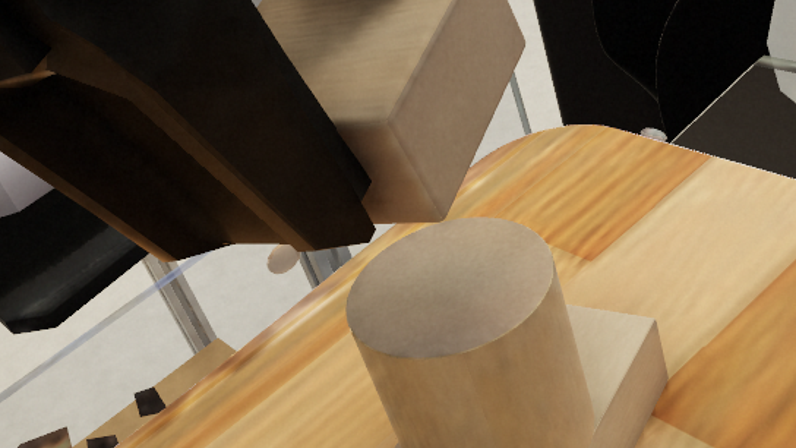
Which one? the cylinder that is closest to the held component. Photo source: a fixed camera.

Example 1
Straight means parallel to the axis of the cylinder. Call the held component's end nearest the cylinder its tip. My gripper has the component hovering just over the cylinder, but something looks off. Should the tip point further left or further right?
Further left.

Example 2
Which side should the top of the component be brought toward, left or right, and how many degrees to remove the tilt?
Right, 8.1°

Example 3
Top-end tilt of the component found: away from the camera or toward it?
The top end is tilted 4.1° toward the camera.

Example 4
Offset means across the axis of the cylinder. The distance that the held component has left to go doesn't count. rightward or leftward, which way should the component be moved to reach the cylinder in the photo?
rightward

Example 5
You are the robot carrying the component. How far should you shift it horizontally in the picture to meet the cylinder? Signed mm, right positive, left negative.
+2.3 mm

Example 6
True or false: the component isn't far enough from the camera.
True

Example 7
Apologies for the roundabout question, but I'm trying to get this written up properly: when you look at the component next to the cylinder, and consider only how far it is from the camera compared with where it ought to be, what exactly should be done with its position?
Move it farther from the camera

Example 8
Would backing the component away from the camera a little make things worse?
No
